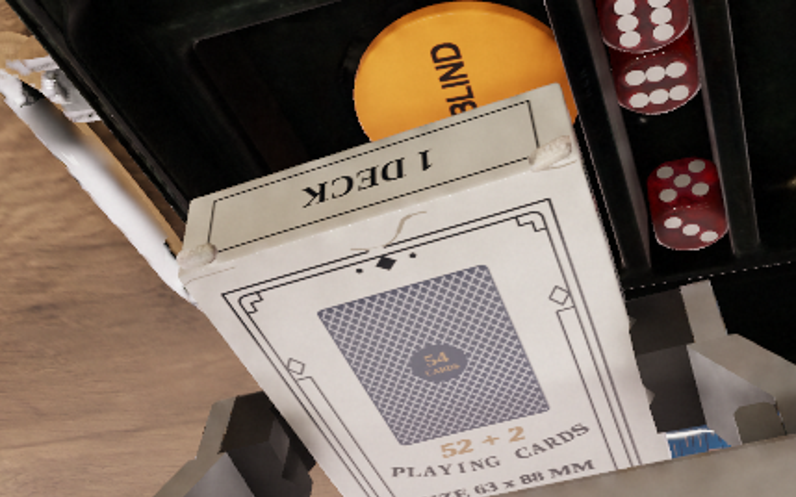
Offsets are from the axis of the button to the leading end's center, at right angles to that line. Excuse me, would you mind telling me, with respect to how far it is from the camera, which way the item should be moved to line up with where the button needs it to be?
Nearer the camera

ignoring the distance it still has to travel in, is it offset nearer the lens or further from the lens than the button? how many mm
further from the lens, 6.3 mm

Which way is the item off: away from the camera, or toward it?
away

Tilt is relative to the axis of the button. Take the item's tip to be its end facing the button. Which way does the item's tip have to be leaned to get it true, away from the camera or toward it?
Toward

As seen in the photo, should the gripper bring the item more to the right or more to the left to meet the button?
It should bring it more to the right.

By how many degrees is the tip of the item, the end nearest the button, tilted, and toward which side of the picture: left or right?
5° to the left

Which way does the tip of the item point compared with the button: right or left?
Left

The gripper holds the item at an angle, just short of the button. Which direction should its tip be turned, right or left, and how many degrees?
Right, 5 degrees
